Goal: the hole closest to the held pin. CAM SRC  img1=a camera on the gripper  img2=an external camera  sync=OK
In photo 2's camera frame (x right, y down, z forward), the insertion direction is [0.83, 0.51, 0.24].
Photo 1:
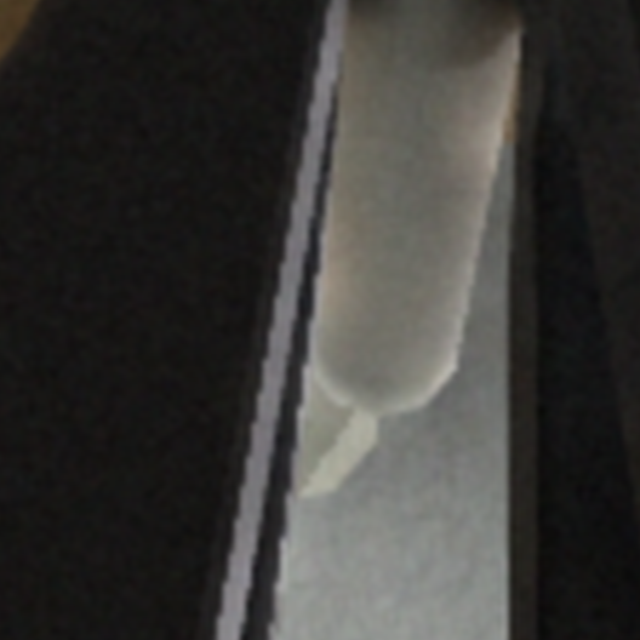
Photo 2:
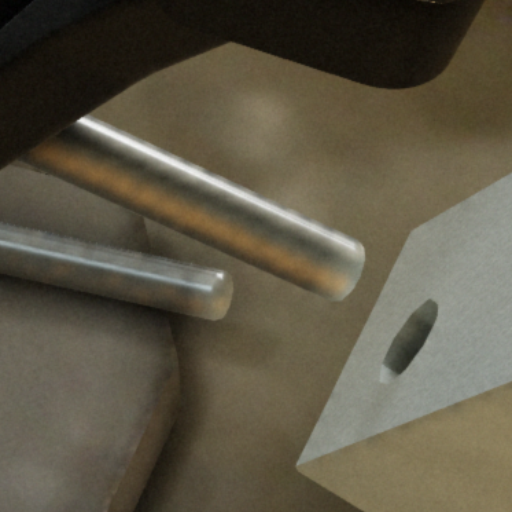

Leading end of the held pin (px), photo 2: (352, 275)
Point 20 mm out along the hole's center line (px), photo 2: (254, 242)

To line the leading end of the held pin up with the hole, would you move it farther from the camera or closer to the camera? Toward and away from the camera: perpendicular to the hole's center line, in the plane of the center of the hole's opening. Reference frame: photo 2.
Closer

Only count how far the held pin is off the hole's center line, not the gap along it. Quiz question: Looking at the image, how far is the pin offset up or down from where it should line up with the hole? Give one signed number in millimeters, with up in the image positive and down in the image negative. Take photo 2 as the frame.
+3 mm

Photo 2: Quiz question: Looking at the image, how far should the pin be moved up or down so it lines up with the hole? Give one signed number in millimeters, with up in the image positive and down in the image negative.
-3 mm
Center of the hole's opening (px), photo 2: (408, 341)
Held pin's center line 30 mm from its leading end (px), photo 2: (101, 160)
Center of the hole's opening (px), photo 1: (275, 395)
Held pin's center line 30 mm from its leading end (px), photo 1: (418, 81)
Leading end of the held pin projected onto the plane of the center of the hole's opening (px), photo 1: (341, 409)

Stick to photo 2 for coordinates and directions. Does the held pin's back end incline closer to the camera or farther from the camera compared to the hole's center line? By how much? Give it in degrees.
Closer, 5.9 deg
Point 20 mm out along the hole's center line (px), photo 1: (361, 253)
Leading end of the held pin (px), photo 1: (379, 352)
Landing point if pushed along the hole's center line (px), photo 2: (418, 316)
